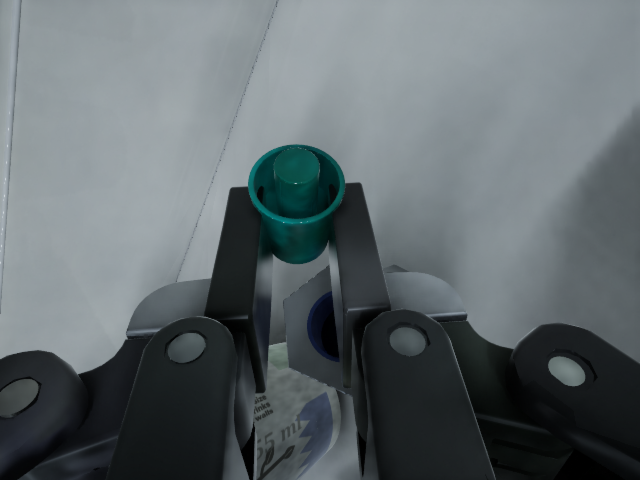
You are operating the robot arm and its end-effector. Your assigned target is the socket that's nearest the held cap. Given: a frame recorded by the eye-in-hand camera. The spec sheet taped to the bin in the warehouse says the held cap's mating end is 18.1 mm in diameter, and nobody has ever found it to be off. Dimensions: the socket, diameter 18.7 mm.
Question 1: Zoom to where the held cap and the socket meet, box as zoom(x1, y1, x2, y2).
zoom(170, 140, 450, 420)
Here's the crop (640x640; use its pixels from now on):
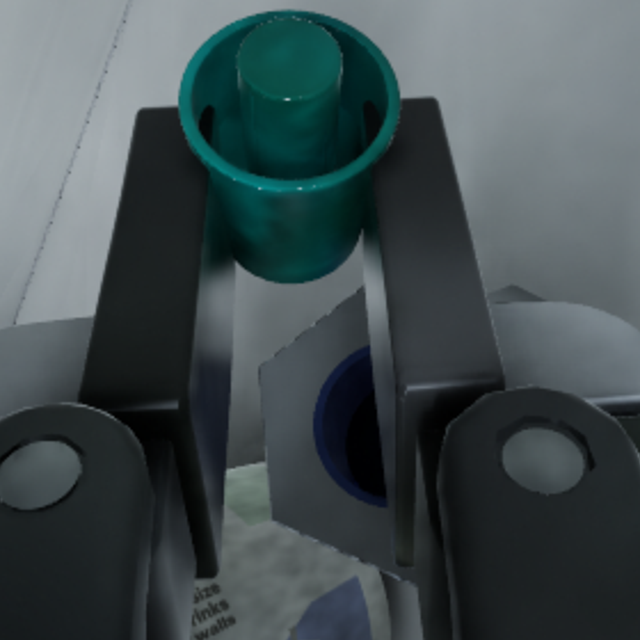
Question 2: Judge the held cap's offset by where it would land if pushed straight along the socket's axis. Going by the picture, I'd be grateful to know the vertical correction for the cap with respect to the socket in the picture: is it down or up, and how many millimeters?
Down, 16.1 mm
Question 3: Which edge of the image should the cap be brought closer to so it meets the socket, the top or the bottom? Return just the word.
bottom
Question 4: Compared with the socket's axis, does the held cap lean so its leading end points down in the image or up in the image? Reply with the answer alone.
Down
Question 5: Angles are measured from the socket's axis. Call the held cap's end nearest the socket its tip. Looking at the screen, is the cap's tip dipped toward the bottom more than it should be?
Yes
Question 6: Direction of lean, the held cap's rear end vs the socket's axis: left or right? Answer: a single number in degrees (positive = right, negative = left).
13
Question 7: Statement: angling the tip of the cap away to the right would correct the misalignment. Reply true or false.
true
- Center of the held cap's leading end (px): [290, 220]
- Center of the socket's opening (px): [395, 421]
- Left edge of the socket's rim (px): [322, 424]
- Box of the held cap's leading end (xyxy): [218, 159, 362, 286]
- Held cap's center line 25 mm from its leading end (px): [289, 78]
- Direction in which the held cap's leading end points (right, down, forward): [-0.04, 0.47, 0.88]
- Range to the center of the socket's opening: 12.7 cm
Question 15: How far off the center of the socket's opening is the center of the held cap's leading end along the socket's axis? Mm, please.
Hard to tell when looking along the axis: roughly 22 to 36 mm. A side view would help.
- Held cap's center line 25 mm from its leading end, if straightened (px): [222, 108]
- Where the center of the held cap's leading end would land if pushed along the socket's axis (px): [340, 302]
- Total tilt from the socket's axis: 14 degrees
